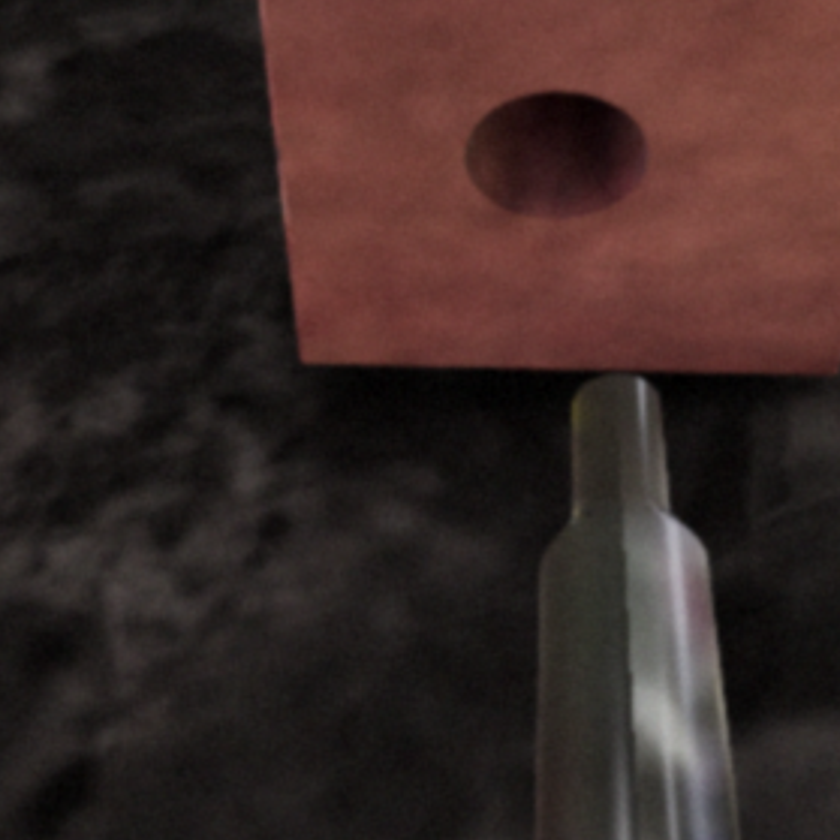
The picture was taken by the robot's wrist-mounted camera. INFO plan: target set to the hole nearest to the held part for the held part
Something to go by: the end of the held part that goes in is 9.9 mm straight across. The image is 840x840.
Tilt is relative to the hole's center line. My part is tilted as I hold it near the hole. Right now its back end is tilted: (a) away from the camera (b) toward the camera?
b

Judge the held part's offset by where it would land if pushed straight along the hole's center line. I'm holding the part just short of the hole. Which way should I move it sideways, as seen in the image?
Left.

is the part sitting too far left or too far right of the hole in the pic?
too far right

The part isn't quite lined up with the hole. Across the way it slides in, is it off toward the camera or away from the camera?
toward

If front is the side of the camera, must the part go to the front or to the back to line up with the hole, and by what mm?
To the back, 1.8 mm.

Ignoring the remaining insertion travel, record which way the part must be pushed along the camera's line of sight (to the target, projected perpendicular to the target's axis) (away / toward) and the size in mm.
Away, 1.8 mm
